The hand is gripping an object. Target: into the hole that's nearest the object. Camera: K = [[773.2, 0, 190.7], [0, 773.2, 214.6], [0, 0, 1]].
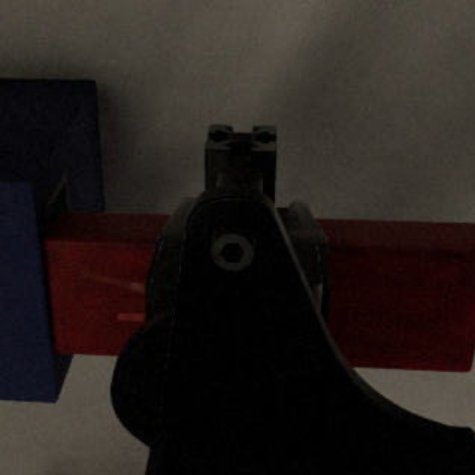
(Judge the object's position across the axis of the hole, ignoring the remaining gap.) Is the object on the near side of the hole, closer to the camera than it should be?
Yes
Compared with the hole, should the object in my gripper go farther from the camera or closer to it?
It should go farther from the camera.
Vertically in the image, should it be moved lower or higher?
Higher
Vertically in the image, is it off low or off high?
Low
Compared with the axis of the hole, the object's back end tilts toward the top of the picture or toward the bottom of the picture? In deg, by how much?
down, 1°
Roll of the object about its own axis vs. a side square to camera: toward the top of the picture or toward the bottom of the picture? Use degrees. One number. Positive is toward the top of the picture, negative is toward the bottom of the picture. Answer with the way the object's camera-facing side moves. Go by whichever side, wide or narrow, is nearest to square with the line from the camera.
-31
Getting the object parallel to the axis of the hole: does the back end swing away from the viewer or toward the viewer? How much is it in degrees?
0°
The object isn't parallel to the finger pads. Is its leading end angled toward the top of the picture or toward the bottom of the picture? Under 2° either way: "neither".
neither
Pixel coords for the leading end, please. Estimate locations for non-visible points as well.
[56, 281]
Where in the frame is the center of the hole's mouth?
[62, 259]
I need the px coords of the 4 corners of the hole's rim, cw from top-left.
[65, 180], [76, 297], [60, 339], [46, 215]
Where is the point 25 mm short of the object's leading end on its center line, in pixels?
[167, 287]
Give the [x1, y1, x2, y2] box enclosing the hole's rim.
[46, 180, 76, 339]
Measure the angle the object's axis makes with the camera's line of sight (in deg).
76°
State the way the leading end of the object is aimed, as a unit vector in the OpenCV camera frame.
[-1.00, -0.05, 0.08]
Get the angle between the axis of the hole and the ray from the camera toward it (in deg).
76°
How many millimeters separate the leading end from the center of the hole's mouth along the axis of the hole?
0.7 mm
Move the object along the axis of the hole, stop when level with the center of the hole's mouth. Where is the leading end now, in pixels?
[53, 281]
